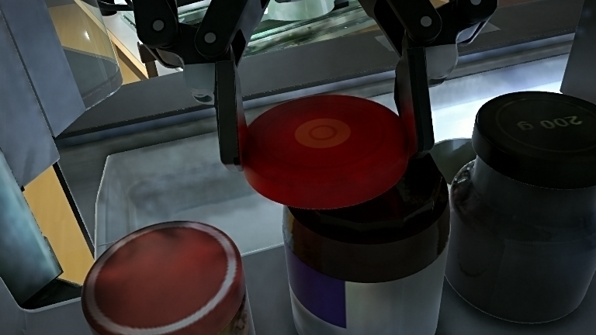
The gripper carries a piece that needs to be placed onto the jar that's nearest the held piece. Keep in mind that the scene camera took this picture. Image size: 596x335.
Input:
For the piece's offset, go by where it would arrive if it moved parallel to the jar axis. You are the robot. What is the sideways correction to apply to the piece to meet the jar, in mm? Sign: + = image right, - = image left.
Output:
+16 mm
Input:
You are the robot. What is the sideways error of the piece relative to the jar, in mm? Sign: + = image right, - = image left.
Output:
-16 mm
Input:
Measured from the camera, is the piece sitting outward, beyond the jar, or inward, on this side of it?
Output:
Outward
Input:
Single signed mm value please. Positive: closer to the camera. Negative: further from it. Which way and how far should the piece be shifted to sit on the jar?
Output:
4
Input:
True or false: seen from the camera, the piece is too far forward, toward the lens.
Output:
False
